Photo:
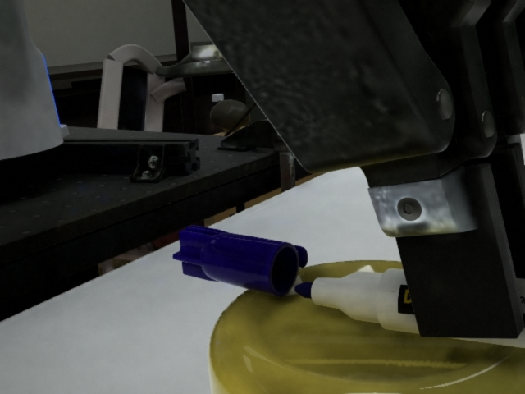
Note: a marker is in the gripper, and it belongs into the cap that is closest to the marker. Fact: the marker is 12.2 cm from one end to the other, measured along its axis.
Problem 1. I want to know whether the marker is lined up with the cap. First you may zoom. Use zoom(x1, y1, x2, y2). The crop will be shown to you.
zoom(210, 210, 370, 370)
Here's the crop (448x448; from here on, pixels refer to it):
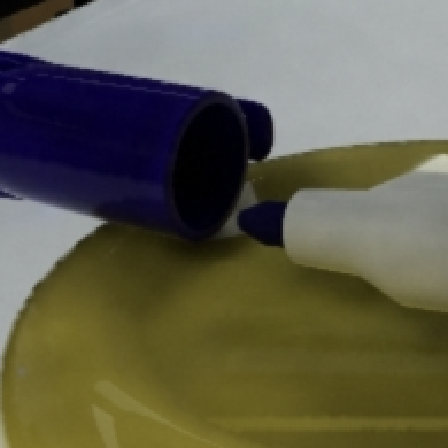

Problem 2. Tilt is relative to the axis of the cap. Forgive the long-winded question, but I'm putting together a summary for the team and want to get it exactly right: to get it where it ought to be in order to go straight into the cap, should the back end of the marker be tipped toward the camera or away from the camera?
Away

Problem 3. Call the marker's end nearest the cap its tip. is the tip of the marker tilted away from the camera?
yes

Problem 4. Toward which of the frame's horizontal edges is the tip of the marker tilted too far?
Toward the bottom edge

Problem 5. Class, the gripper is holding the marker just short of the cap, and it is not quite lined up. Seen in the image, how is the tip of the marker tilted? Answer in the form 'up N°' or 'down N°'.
down 5.7°

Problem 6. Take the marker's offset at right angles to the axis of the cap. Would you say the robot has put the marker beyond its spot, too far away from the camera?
No

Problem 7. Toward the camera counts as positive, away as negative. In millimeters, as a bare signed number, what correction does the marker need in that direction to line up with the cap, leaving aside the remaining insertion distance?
-3.5

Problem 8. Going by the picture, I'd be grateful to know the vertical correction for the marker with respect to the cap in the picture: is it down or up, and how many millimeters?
Up, 4.5 mm

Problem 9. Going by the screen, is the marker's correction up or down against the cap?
The correction is up on the screen.
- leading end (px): (238, 219)
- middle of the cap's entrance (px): (209, 167)
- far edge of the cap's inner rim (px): (241, 174)
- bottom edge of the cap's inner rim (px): (195, 230)
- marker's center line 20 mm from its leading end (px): (418, 238)
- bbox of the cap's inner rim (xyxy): [172, 103, 244, 230]
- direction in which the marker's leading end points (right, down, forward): [-0.79, 0.00, 0.61]
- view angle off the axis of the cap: 58.1 deg
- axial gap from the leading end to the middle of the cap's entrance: 6.7 mm
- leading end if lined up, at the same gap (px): (265, 178)
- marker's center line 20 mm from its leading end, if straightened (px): (420, 261)
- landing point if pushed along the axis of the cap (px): (182, 206)
